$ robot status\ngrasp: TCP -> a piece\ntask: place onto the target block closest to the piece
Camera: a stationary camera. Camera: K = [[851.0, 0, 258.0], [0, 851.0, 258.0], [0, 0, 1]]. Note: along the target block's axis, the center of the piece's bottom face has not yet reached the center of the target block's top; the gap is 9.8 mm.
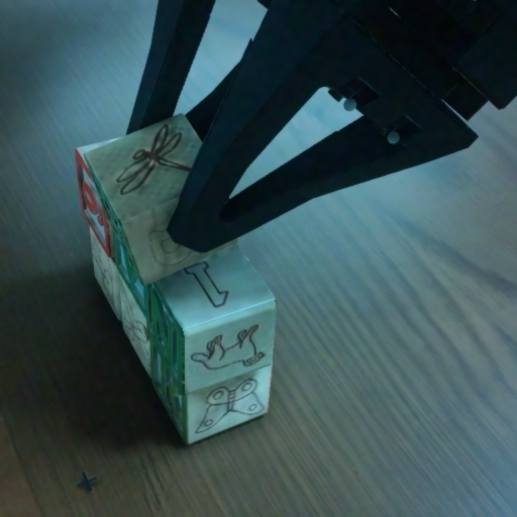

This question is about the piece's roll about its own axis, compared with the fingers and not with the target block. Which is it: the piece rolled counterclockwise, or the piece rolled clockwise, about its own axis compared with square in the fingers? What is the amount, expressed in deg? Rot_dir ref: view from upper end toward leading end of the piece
Clockwise, 1 deg

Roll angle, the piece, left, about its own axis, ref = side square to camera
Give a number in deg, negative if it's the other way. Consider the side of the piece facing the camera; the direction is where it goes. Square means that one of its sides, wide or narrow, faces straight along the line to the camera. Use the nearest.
-10

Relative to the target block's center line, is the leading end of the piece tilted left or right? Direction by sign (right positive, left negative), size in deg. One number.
10

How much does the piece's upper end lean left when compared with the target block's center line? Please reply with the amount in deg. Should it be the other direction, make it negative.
10

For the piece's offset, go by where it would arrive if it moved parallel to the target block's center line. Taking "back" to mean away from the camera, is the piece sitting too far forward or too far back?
too far back

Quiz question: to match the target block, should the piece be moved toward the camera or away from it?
Toward it

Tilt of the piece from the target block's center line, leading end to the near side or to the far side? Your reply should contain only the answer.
Far side

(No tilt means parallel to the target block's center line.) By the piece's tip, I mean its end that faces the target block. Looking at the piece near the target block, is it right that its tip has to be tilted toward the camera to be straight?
Yes

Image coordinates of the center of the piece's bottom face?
(172, 232)

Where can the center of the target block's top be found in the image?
(209, 282)

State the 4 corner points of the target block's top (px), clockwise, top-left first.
(143, 265), (234, 238), (278, 299), (181, 331)

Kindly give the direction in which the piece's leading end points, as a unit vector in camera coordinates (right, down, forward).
[0.10, 0.60, 0.79]

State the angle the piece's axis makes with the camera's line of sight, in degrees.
40 deg

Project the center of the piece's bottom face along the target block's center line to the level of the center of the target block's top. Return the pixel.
(172, 257)
